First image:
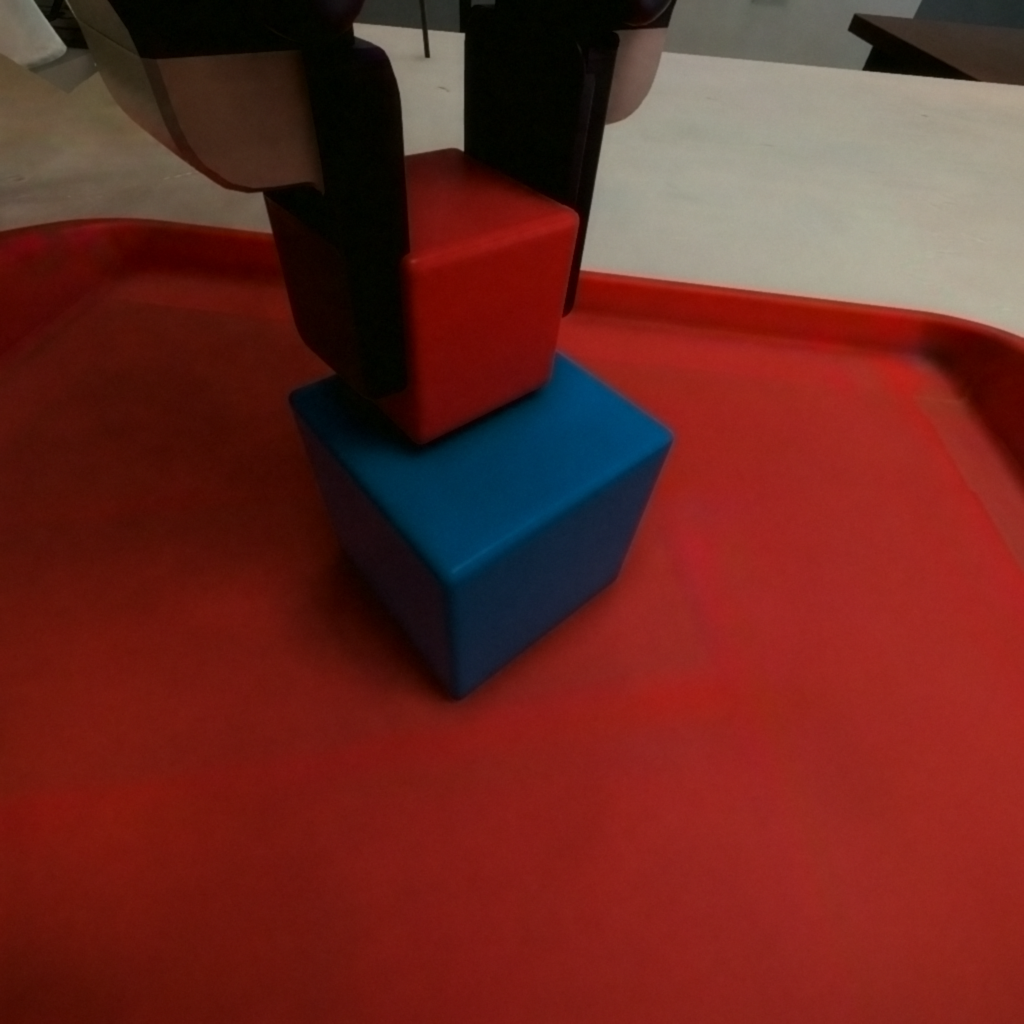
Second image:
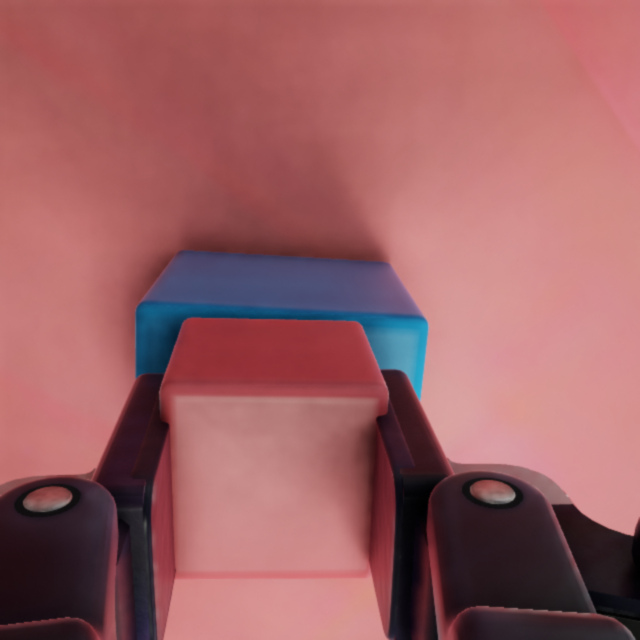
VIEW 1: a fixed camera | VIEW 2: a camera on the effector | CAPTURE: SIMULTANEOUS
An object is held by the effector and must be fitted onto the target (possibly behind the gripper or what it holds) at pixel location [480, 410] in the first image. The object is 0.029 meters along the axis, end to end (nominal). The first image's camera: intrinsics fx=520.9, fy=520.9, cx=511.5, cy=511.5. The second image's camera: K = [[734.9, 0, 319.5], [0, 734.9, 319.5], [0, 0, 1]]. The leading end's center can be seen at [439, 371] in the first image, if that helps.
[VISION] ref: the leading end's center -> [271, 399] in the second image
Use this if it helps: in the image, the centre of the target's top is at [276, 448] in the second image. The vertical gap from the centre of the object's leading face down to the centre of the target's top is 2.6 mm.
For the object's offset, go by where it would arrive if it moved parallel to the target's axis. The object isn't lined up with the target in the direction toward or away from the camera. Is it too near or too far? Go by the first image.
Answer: Too far

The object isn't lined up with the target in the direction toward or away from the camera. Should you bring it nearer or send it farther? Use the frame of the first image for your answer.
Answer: Nearer

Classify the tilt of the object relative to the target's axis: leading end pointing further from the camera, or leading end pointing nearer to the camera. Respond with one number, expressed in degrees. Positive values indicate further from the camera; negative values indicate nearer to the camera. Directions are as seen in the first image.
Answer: 0

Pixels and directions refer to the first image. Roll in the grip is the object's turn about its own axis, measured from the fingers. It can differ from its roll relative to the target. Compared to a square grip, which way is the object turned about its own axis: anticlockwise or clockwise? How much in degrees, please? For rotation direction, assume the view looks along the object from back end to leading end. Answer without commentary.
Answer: 1° clockwise

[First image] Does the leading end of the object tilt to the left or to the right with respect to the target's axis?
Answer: Left

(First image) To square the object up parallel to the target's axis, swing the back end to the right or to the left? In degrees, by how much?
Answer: 2° left

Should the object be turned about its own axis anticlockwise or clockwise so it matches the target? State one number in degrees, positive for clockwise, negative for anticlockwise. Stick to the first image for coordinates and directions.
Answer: 1

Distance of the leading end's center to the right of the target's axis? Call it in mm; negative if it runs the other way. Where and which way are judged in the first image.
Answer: -7.1

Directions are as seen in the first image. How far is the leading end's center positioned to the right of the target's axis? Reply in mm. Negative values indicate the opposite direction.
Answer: -7.1

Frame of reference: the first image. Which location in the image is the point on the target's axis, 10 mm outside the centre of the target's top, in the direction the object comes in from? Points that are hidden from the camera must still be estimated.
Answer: [481, 362]

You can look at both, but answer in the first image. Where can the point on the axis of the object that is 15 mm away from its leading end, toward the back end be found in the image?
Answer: [437, 291]

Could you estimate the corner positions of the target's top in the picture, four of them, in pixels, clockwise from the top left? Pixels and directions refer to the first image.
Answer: [282, 389], [500, 305], [680, 431], [447, 582]

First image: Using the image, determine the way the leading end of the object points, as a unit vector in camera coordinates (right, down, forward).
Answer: [-0.09, 0.63, 0.77]

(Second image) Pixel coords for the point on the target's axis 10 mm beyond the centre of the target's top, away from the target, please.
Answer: [275, 476]

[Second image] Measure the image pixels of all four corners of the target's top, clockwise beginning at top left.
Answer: [133, 304], [431, 320], [402, 575], [134, 566]

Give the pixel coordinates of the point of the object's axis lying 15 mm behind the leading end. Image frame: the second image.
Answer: [272, 440]

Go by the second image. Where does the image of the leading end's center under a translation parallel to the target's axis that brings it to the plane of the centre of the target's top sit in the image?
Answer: [271, 393]

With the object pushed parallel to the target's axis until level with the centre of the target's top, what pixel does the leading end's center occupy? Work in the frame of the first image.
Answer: [439, 383]
